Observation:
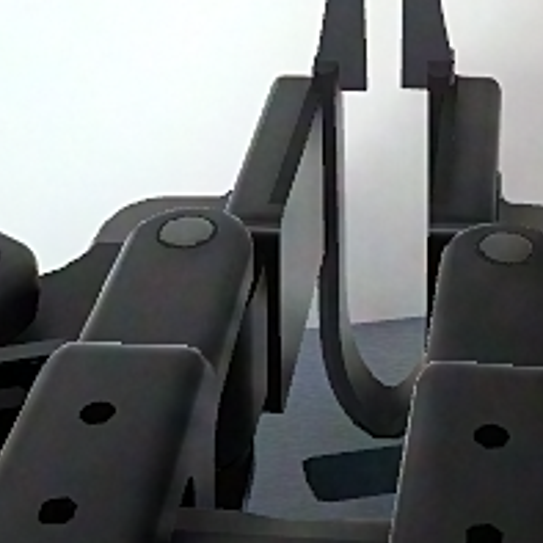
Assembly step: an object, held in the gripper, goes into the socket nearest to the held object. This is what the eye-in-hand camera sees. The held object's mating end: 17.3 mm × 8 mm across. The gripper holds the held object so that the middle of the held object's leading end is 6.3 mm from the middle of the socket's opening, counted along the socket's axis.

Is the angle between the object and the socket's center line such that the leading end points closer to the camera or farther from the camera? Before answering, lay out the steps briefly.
If it were straight, the object would be seen about 67° from end-on
It's seen about 48° from end-on
Its rear end leans 67 - 48 = 19° closer to the camera, so its leading end points farther from the camera
Answer: farther
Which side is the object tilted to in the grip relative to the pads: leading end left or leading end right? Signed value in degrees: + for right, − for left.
1
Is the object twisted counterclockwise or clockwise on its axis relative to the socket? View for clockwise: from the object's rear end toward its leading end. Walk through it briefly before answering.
Across its leading end, its midline runs from (361, 420) to (414, 422)
Matched to the socket, that would run from (362, 426) to (414, 415)
So it's rolled about 20° clockwise
Answer: clockwise
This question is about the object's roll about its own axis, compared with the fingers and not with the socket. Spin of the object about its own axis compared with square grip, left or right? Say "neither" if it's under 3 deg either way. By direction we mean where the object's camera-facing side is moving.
neither
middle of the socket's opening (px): (389, 469)
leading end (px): (388, 421)
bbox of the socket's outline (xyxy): [297, 437, 485, 504]
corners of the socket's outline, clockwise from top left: (297, 458), (455, 437), (485, 480), (315, 504)
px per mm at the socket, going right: 7.5
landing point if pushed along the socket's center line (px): (388, 470)
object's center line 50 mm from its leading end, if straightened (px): (386, 42)
